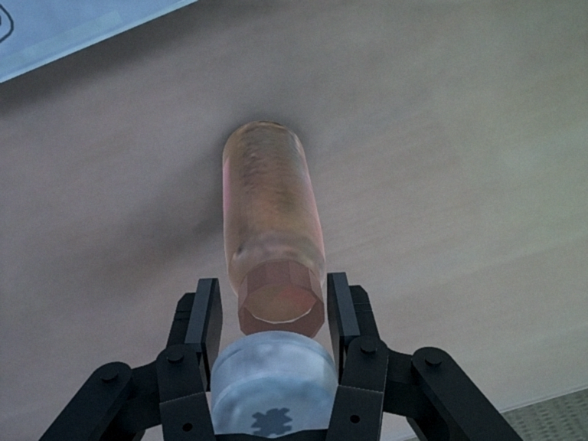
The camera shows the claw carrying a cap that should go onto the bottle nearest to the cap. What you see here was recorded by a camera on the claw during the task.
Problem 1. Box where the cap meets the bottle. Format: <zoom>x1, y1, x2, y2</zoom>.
<zoom>120, 161, 400, 441</zoom>
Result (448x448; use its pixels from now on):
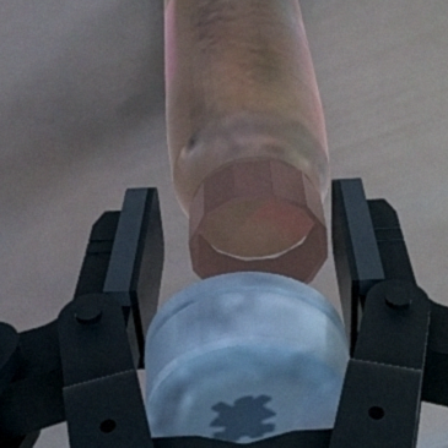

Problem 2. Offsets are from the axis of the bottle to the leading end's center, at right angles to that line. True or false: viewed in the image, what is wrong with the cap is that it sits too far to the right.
False

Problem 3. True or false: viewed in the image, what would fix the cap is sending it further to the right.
True

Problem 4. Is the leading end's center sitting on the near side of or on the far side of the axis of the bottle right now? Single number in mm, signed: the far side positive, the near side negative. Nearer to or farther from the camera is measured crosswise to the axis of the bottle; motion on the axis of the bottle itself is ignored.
-7.4

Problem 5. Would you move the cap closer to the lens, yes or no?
No

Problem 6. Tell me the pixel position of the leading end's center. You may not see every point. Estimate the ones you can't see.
(246, 345)

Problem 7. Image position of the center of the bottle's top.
(259, 250)

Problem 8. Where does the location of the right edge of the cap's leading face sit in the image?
(346, 339)

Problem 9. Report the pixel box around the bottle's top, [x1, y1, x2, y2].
[188, 194, 328, 301]

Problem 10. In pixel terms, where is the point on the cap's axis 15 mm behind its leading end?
(248, 407)

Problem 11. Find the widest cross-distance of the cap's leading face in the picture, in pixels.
200 px

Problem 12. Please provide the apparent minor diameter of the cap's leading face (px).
141 px

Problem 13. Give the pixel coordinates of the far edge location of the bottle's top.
(261, 302)

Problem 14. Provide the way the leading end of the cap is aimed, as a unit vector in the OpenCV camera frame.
[-0.06, -0.51, 0.86]

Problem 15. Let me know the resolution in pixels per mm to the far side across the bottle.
3.1

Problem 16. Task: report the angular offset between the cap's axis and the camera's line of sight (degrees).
48°

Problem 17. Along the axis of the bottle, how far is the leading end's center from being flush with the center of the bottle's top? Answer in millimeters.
37.3 mm

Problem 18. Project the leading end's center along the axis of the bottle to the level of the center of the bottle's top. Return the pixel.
(242, 228)

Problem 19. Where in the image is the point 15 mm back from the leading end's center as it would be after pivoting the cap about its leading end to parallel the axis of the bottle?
(248, 407)

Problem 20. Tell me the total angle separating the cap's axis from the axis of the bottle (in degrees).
0°
